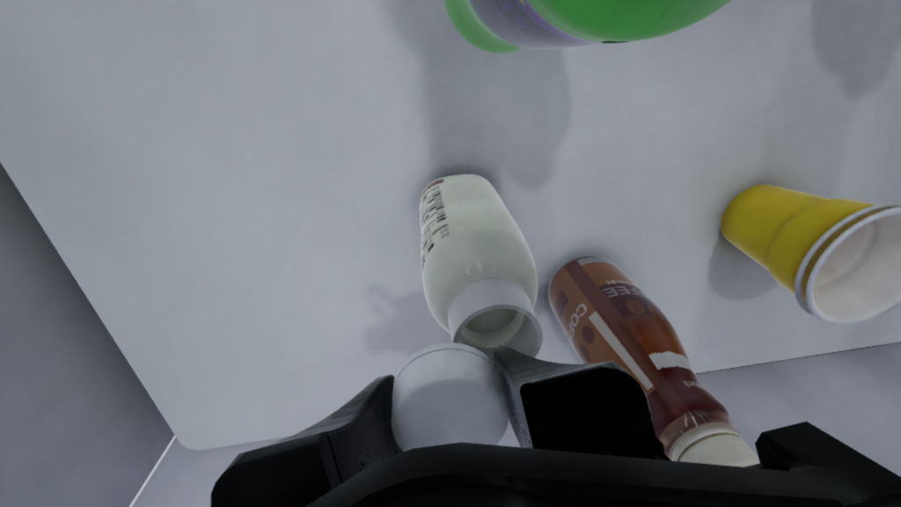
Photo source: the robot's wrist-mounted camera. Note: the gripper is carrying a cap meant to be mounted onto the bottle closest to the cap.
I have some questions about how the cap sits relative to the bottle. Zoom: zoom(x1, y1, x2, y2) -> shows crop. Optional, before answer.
zoom(270, 197, 580, 507)
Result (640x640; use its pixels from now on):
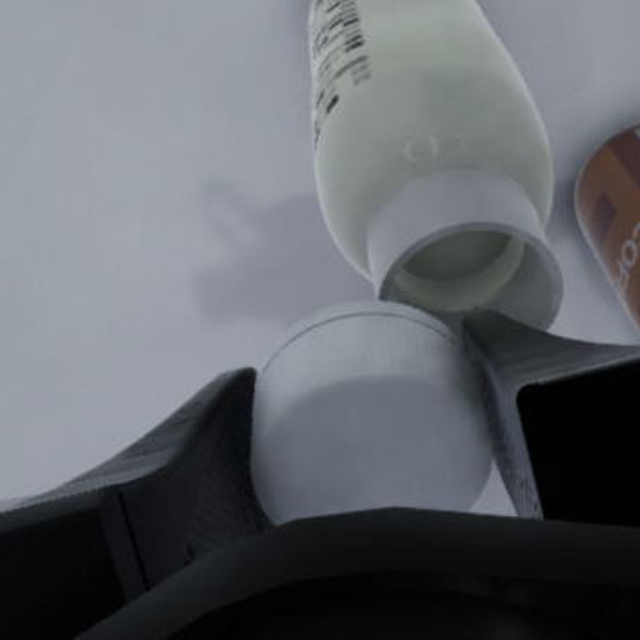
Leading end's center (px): (365, 395)
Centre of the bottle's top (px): (471, 300)
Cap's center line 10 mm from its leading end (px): (369, 436)
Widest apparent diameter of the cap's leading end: 221 px
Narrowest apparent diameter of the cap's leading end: 179 px
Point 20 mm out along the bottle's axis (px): (496, 383)
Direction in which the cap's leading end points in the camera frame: [-0.07, -0.35, 0.93]
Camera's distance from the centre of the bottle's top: 14.8 cm

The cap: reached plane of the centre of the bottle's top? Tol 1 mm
No
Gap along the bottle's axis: 7.0 mm
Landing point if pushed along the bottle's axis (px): (362, 366)
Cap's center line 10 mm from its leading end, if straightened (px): (370, 440)
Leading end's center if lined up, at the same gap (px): (479, 326)

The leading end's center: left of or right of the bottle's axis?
Left

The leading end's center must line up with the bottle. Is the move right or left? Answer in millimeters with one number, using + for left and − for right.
-21.5

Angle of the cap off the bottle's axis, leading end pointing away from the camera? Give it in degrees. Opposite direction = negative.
+6

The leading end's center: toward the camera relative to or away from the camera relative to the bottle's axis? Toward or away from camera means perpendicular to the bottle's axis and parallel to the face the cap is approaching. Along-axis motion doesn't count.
Away
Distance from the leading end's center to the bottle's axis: 23.8 mm
